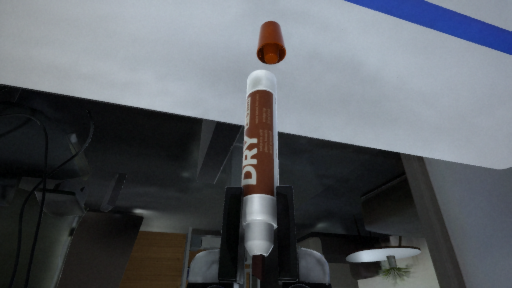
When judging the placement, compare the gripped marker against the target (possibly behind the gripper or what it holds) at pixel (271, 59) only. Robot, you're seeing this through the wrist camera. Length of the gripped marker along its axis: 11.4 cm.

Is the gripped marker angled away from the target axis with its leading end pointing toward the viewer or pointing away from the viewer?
away
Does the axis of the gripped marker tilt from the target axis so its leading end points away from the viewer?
yes
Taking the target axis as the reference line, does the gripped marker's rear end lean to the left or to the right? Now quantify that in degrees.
1° left
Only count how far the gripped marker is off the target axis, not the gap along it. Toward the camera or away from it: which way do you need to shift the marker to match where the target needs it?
Toward
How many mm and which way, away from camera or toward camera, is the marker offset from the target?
2.1 mm away from the camera.
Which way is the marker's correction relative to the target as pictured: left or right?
Right
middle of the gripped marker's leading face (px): (261, 80)
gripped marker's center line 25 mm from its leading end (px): (261, 110)
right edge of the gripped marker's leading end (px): (276, 80)
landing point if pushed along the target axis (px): (261, 62)
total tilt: 7°
